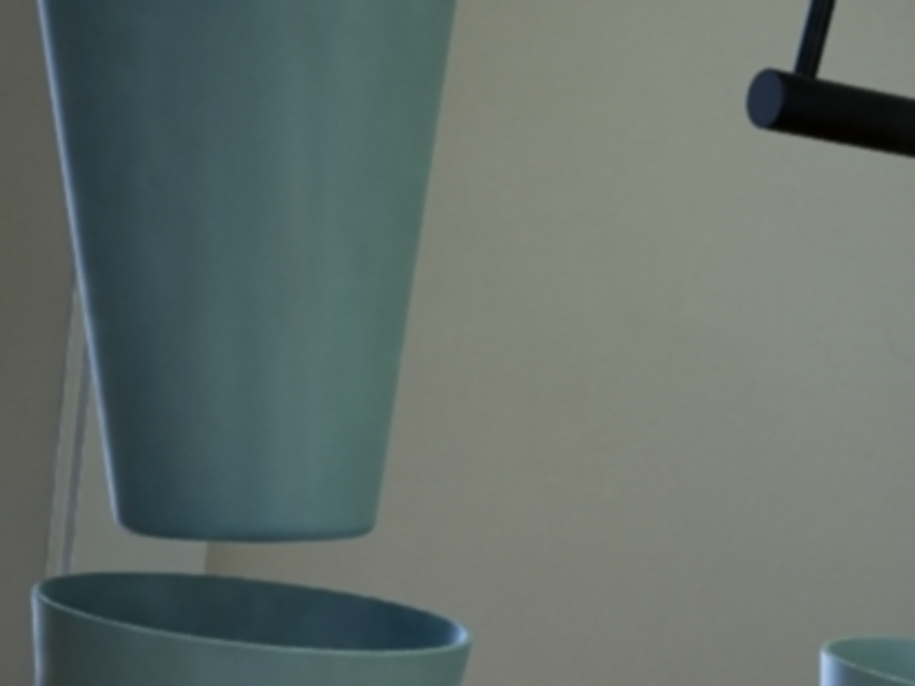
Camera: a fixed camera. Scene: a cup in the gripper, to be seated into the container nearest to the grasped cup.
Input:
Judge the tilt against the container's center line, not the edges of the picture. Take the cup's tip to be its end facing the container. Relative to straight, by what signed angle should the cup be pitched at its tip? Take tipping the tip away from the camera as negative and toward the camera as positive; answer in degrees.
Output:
-2°
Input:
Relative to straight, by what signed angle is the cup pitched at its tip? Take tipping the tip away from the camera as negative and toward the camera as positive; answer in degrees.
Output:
+2°
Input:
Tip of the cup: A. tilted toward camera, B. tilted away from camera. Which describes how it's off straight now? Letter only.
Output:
A
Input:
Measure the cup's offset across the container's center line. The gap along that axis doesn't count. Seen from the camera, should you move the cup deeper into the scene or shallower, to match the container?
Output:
Shallower
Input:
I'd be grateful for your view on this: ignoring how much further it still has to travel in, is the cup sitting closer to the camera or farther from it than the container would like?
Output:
farther
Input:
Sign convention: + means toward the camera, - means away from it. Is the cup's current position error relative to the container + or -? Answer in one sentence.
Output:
The error is -.
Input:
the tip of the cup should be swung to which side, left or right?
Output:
left
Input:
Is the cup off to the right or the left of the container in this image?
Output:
The left
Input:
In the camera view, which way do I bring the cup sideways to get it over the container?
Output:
To the right
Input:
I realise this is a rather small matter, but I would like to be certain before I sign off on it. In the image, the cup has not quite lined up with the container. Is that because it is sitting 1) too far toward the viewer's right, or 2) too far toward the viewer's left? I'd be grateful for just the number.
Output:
2
